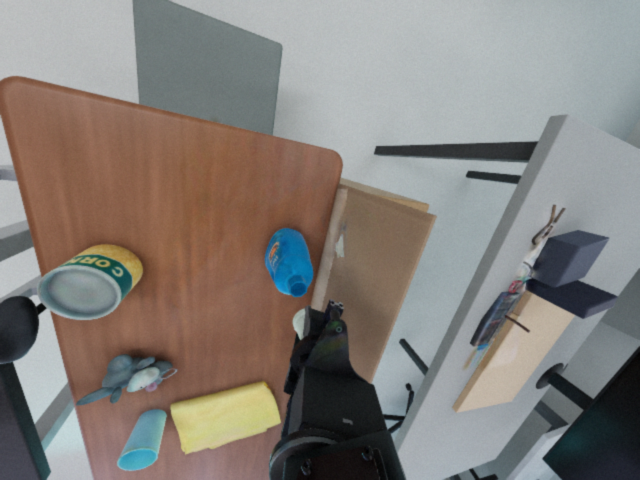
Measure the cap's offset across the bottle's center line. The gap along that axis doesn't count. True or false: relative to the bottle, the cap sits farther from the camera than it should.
True
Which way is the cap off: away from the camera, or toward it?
away
